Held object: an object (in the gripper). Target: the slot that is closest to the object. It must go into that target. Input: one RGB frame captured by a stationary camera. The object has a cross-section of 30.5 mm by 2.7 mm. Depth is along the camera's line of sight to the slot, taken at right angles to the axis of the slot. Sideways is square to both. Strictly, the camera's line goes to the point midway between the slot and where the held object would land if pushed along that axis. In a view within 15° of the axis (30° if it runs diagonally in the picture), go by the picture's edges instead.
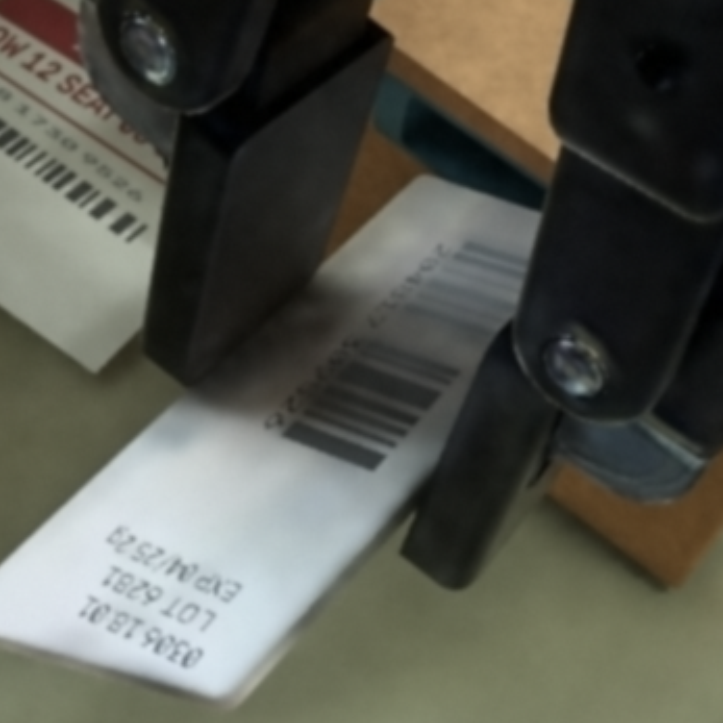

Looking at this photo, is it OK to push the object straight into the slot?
Not yet. Twist the object 24 degrees clockwise, as seen from its tail end. Then guide it straight in.
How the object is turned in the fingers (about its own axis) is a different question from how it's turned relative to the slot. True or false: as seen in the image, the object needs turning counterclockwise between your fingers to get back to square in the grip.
False
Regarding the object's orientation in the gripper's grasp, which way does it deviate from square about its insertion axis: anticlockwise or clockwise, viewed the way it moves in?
Anticlockwise
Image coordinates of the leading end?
x=528, y=213
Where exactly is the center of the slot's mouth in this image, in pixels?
x=527, y=206
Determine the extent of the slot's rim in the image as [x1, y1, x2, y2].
[398, 91, 666, 320]
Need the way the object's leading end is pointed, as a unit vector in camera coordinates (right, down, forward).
[0.53, -0.61, 0.59]
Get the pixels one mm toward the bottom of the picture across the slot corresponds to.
8.8
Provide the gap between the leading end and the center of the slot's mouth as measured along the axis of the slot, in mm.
0.8 mm
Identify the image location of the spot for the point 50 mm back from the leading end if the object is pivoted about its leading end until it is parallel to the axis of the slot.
x=218, y=506
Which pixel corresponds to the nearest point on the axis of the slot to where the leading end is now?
x=523, y=210
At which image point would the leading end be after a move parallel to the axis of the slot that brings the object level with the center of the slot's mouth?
x=532, y=210
